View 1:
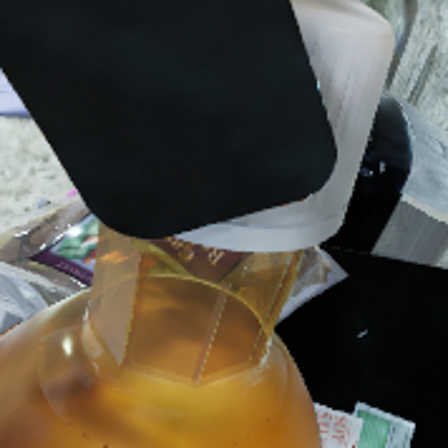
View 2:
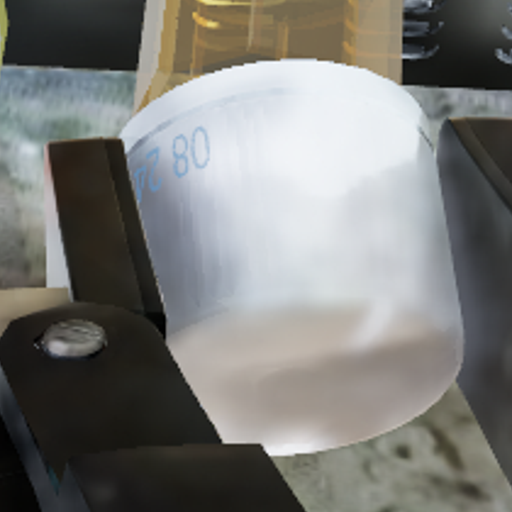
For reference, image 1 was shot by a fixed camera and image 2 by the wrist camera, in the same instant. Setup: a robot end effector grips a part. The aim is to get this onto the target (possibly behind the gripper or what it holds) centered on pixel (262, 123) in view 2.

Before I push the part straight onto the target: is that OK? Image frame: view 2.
Not yet. Swing the part's back end 8.8 degrees left and 3.7 degrees away from the camera, pivoting on its leading end. Then guide it straight on.
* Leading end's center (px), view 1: (225, 183)
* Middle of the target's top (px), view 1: (218, 213)
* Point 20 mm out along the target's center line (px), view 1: (257, 72)
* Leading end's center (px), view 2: (267, 161)
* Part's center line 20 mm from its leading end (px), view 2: (291, 341)
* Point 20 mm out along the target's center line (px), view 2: (251, 305)
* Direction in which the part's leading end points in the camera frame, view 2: [-0.01, -0.81, 0.59]
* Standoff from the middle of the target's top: 4.3 mm
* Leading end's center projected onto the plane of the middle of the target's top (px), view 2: (269, 123)
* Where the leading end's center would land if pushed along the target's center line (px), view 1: (217, 209)
